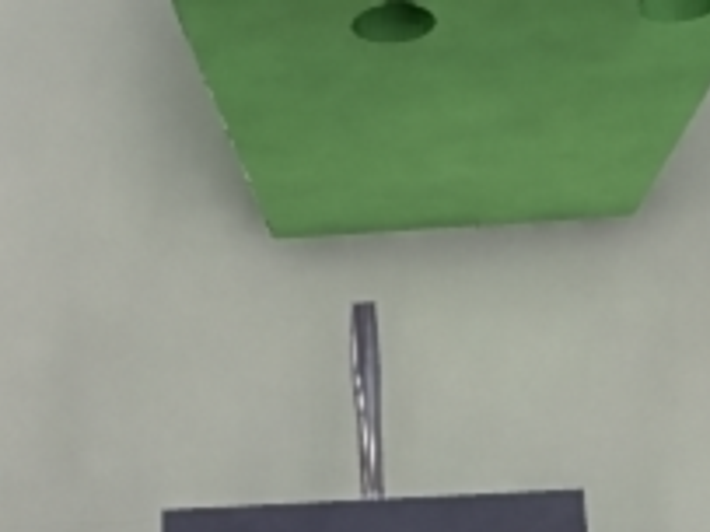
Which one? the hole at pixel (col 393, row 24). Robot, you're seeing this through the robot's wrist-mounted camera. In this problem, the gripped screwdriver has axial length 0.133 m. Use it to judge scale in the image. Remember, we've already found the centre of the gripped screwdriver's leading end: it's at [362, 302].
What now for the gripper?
Tilt the gripped screwdriver's tail end 2° toward the viewer, pivoting on its leading end. Shift the gripped screwdriver 5 mm to the right and 13 mm toward the viewer. Then push it straight in.
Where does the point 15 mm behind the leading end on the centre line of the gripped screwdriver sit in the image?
[369, 432]
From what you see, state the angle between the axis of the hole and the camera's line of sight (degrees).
66
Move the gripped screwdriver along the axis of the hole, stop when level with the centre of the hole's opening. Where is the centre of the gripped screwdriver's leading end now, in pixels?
[349, 85]
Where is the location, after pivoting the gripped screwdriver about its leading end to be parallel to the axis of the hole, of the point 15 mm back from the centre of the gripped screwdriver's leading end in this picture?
[369, 432]
